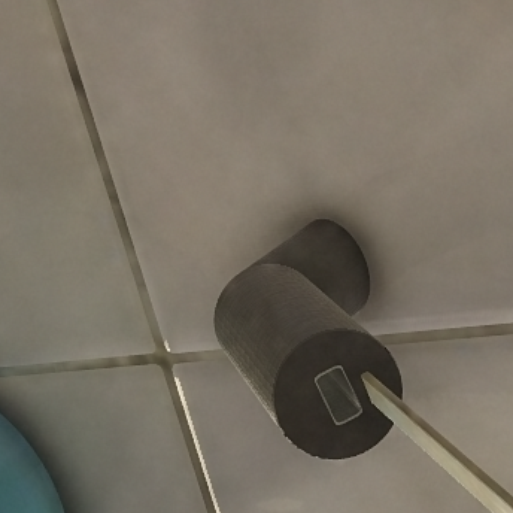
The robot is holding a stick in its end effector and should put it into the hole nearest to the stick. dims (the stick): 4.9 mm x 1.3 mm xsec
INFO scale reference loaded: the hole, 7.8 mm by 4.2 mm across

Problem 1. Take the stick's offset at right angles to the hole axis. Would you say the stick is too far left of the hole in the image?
No
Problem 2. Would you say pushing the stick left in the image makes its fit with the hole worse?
No
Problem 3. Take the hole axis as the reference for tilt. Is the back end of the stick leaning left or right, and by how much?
Right, 3.6°
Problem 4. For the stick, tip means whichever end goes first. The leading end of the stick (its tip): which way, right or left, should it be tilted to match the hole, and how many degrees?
Right, 3.6°
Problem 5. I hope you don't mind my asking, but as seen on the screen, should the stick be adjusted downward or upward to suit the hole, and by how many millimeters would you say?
Downward, 3 mm
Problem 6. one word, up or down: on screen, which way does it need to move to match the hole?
down
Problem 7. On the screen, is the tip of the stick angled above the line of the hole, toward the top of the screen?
Yes
